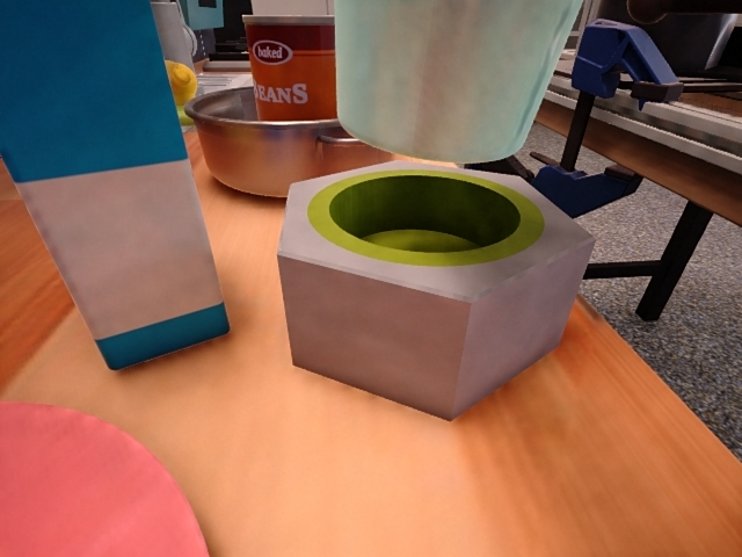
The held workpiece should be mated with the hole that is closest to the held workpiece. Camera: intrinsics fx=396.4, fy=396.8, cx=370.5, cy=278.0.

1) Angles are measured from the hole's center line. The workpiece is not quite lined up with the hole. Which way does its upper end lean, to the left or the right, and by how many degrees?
To the right, 6°
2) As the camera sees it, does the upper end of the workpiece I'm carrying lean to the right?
Yes
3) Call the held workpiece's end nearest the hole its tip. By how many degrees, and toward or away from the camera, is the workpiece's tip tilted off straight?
3 degrees, away from the camera.
